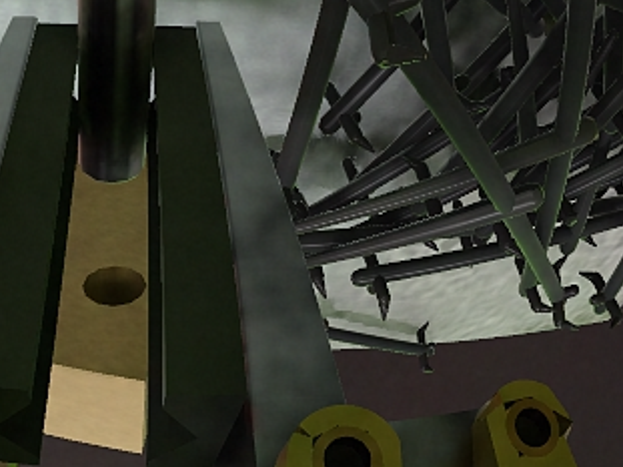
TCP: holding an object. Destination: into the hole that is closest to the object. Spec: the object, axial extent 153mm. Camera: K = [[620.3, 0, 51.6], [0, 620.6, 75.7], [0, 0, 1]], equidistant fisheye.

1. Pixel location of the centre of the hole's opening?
(114, 285)
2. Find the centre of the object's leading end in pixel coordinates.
(111, 169)
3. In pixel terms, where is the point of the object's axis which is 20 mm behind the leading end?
(114, 86)
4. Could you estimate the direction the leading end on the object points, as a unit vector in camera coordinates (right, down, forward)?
[0.03, 0.81, 0.58]
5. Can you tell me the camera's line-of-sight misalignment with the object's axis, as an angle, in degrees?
46
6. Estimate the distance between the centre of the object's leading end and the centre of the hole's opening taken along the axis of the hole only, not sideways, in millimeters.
34
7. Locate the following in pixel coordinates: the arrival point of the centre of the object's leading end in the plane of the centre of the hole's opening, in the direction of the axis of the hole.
(116, 272)
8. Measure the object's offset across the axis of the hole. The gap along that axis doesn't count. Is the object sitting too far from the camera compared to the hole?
Yes
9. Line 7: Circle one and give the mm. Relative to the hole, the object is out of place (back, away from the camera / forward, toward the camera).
Back, away from the camera, 4 mm
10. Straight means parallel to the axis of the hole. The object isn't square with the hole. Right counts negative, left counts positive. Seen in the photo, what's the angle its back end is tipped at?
-4°
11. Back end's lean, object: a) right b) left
a
